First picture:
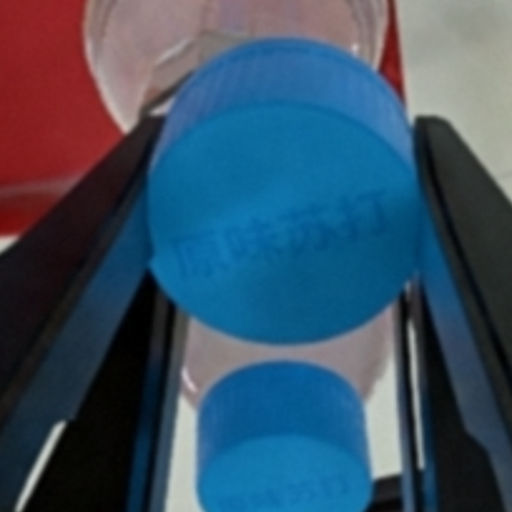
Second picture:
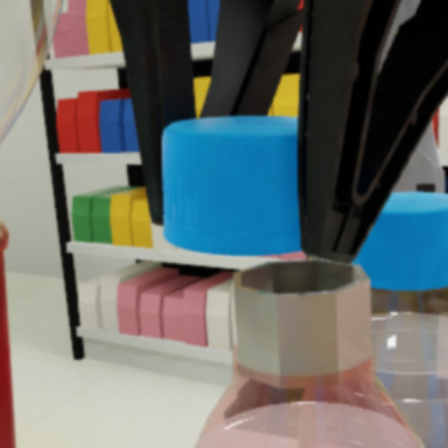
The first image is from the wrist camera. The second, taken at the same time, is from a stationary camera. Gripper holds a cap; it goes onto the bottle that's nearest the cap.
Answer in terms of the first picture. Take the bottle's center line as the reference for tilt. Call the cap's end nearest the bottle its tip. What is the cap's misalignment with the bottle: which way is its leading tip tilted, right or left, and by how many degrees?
Right, 4 degrees
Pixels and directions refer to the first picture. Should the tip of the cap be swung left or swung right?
It should be swung left.
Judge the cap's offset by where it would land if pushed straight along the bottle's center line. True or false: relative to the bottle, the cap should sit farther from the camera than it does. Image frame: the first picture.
True
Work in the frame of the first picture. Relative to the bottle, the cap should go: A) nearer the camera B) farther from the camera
B
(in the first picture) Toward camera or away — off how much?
3 mm toward the camera.
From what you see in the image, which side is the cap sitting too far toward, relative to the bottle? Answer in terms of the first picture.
The right
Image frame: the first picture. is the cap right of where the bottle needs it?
yes
